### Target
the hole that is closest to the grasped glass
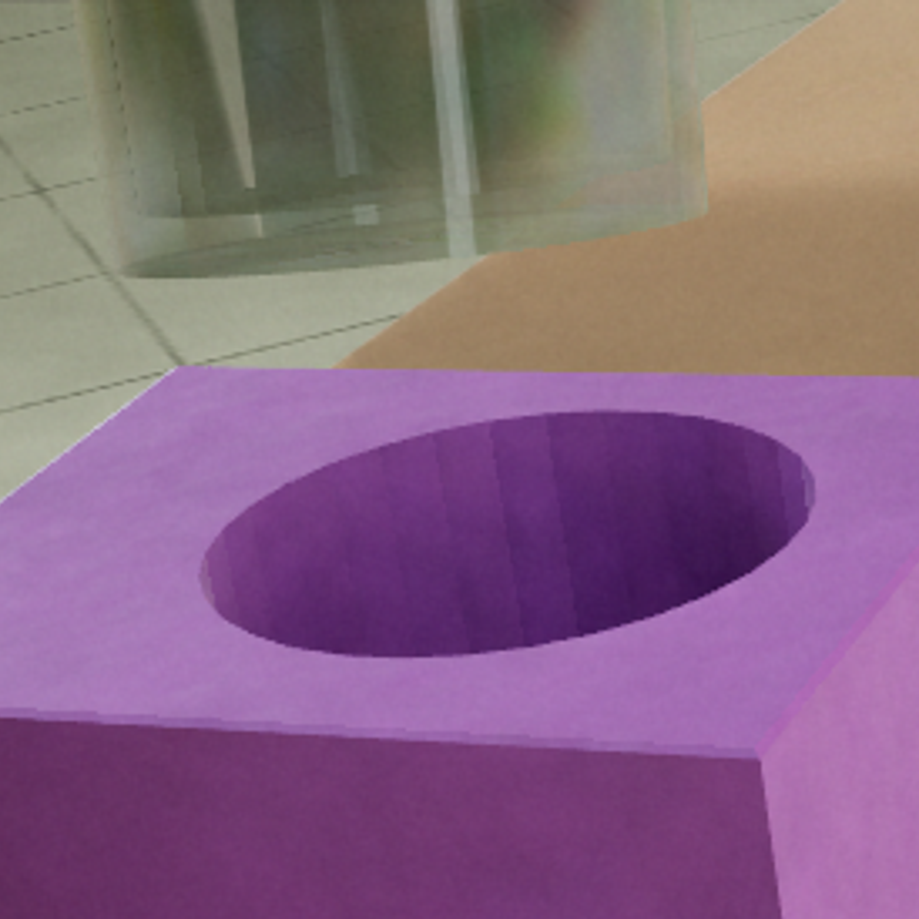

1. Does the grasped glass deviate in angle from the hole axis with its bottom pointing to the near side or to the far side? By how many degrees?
13.3° to the near side

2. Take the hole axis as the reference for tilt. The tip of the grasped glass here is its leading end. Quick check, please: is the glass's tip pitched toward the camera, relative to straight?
Yes

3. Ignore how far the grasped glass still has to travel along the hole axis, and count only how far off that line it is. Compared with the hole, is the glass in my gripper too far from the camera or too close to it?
It's too close to the camera.

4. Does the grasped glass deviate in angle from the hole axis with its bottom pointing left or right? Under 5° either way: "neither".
neither

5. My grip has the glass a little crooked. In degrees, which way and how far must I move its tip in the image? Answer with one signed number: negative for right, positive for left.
-3.2°
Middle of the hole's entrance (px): (507, 526)
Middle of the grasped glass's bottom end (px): (411, 239)
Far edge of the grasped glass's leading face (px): (406, 220)
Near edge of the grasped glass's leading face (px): (417, 262)
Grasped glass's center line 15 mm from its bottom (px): (395, 94)
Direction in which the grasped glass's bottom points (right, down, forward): [0.10, 0.98, 0.18]
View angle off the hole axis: 68.4°
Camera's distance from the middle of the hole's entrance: 43.3 cm
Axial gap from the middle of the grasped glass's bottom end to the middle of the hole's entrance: 34 mm
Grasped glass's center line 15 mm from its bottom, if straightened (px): (388, 100)
